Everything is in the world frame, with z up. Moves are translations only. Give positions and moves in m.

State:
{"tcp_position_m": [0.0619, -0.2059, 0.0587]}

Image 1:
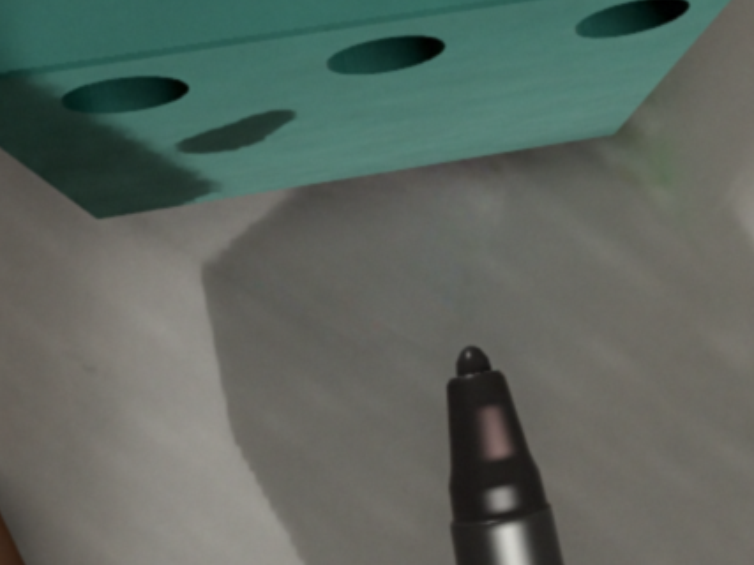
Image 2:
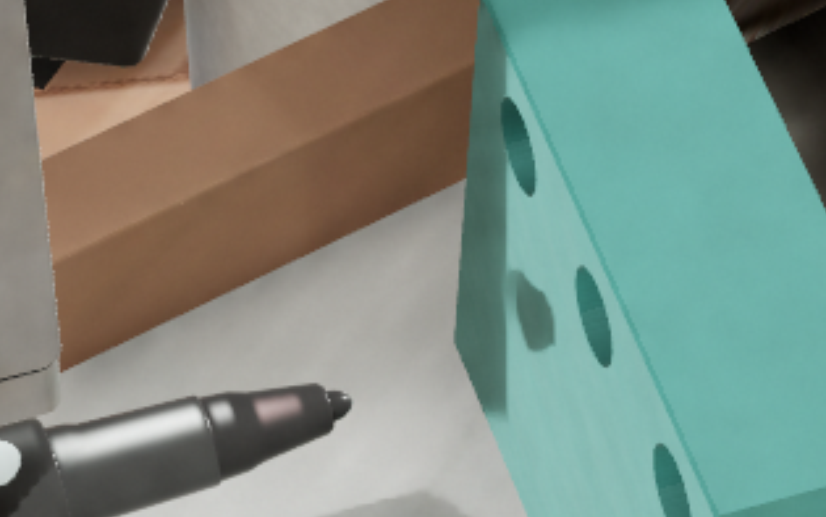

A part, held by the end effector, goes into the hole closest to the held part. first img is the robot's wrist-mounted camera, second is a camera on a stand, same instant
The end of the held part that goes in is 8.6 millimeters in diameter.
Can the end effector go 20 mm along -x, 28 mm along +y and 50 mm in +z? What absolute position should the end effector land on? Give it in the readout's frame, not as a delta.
[0.0419, -0.1779, 0.1087]
